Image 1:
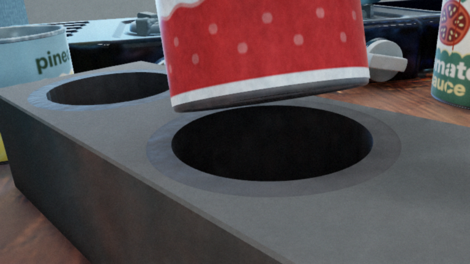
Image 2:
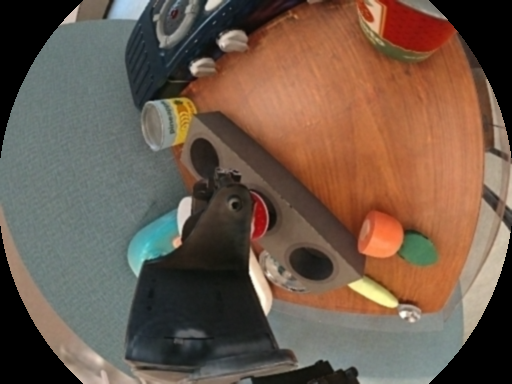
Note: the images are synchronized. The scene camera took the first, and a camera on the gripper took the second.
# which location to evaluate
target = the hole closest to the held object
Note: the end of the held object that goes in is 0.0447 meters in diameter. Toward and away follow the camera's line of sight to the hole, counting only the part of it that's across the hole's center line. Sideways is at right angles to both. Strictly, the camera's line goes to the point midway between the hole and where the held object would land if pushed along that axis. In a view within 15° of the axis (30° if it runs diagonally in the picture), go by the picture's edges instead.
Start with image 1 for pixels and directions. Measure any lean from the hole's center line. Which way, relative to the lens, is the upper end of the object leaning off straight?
Away from the lens
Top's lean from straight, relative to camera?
19° away from the camera.
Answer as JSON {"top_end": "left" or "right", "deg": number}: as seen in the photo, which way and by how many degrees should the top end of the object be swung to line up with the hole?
{"top_end": "right", "deg": 7}
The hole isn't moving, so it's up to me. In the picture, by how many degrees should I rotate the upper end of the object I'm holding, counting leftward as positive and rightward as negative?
-7°
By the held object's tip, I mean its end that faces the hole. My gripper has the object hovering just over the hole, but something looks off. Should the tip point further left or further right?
Further left.
